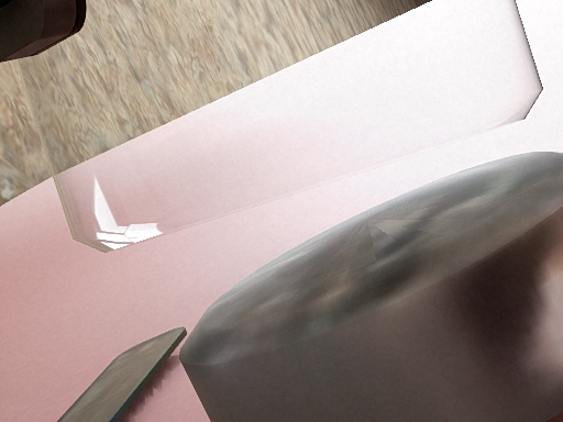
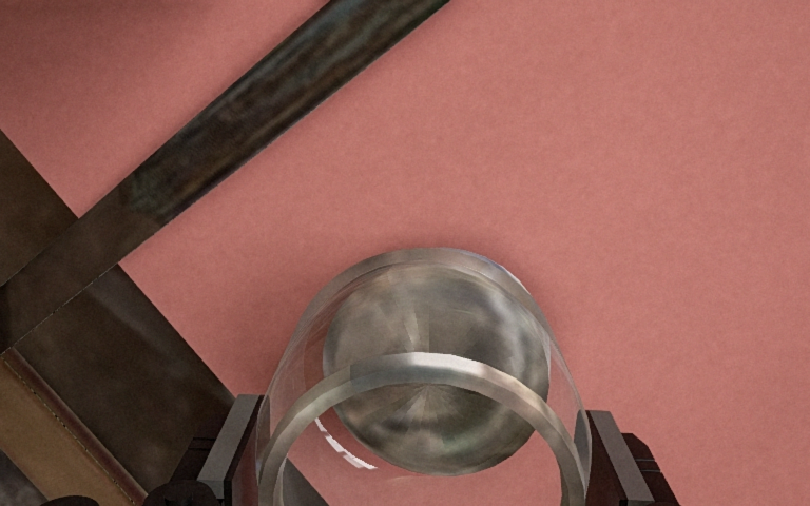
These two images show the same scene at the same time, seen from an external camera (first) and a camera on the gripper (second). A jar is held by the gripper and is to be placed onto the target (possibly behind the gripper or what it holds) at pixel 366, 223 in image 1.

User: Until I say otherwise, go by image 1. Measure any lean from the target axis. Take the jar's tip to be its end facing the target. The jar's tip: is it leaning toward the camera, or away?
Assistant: toward

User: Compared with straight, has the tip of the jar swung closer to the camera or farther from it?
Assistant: closer

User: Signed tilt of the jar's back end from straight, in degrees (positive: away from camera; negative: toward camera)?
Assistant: +6°

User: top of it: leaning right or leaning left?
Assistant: right

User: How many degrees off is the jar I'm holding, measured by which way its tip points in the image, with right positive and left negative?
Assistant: -8°

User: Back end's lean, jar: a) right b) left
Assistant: a

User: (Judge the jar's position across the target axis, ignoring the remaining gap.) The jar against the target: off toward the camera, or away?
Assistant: away

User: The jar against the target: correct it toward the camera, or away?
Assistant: toward the camera

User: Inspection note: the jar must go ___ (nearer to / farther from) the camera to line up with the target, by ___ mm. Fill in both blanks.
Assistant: Nearer to, 6 mm

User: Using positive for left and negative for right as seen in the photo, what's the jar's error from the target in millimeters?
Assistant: +5 mm
